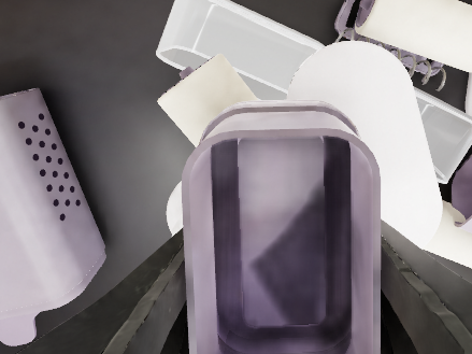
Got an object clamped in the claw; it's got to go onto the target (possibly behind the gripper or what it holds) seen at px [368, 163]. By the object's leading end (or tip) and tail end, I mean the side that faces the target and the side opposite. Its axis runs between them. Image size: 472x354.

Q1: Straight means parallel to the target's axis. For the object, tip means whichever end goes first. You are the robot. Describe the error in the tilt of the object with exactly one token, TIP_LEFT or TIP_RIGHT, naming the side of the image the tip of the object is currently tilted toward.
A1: TIP_LEFT
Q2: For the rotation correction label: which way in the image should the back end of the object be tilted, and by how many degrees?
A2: Left, 3°
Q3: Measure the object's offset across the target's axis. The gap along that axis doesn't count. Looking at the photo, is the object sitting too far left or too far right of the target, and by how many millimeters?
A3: Too far left, 33 mm
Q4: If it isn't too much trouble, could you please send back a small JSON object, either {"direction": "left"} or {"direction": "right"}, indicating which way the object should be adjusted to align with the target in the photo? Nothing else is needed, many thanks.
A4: {"direction": "right"}
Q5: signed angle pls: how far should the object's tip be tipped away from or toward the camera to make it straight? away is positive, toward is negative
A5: -8°
